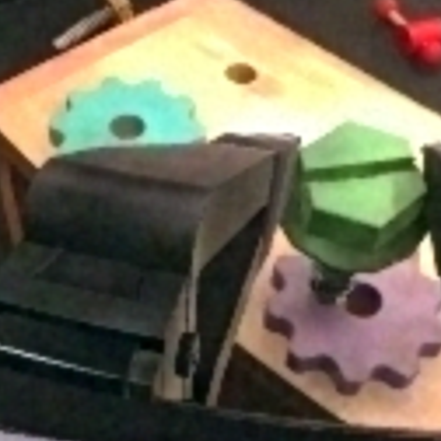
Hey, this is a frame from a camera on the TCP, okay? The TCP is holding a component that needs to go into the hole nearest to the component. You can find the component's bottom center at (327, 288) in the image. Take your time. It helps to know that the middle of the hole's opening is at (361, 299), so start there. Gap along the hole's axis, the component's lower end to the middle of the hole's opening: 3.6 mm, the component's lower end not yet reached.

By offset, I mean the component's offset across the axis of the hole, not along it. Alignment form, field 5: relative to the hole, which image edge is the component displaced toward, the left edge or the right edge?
Left edge
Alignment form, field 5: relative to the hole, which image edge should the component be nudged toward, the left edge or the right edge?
Right edge
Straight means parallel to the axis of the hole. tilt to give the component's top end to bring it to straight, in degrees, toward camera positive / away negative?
-10°
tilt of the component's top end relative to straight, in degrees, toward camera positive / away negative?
+10°
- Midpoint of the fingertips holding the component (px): (359, 148)
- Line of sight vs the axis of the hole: 35°
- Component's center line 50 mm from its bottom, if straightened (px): (365, 163)
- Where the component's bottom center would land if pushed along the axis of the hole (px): (325, 295)
